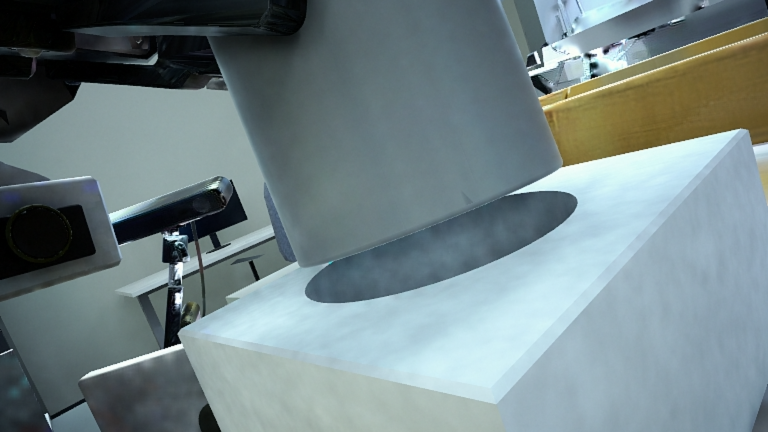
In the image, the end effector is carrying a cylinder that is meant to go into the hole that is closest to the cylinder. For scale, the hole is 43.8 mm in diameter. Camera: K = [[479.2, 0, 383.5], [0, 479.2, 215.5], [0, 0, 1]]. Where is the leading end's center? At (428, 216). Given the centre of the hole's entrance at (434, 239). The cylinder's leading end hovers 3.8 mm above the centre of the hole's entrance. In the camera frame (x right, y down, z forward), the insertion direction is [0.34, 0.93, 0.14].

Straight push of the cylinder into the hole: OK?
No. Tilt the cylinder's back end 7 degrees closer to the camera, pivoting on its leading end. Then slide it straight in.
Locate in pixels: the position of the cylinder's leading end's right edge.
(558, 165)
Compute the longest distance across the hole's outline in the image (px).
288
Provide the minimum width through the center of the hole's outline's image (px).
65
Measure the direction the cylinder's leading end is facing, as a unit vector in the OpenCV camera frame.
[0.37, 0.93, 0.02]
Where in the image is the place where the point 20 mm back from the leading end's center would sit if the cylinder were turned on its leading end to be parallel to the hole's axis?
(385, 95)
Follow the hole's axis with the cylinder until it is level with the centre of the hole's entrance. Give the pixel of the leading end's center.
(436, 238)
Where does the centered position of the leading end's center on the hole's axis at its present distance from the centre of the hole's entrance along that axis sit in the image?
(426, 217)
